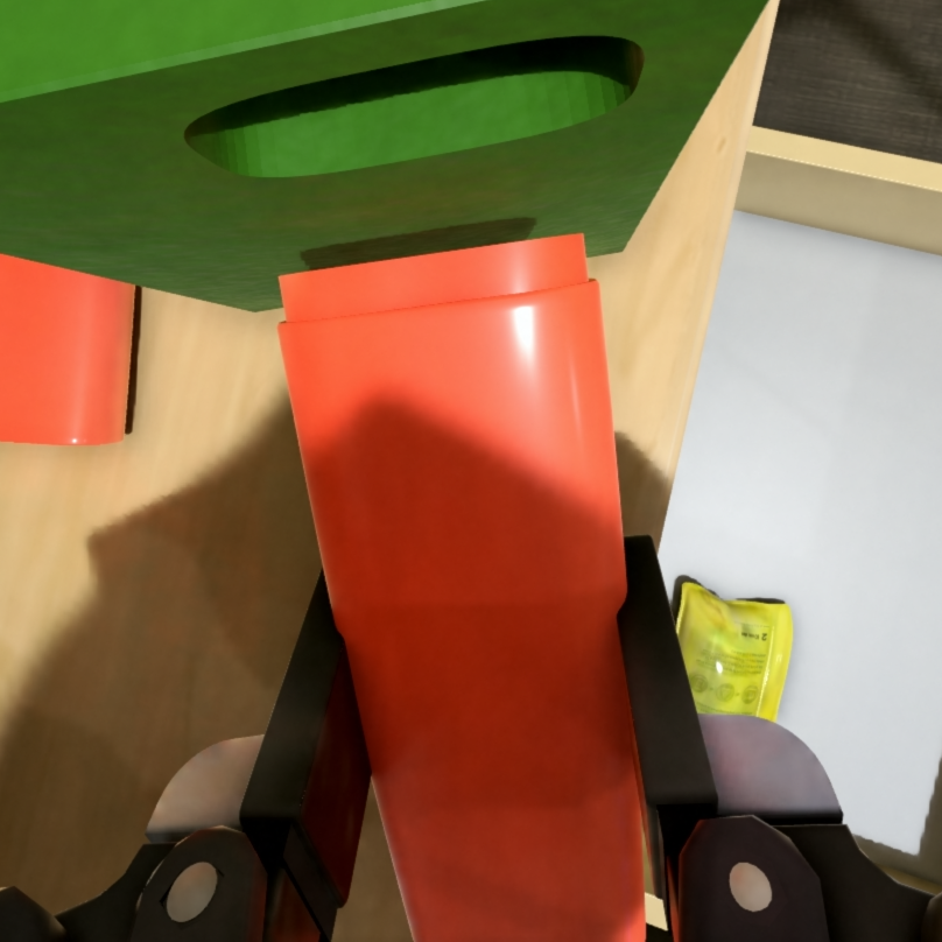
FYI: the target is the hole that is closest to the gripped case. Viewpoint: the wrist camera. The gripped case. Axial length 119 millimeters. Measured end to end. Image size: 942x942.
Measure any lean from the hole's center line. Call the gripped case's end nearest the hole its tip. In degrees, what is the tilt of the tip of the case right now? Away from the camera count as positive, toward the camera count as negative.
-12°

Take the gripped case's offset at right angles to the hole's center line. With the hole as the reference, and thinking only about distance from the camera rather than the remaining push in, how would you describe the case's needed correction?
Closer to the camera
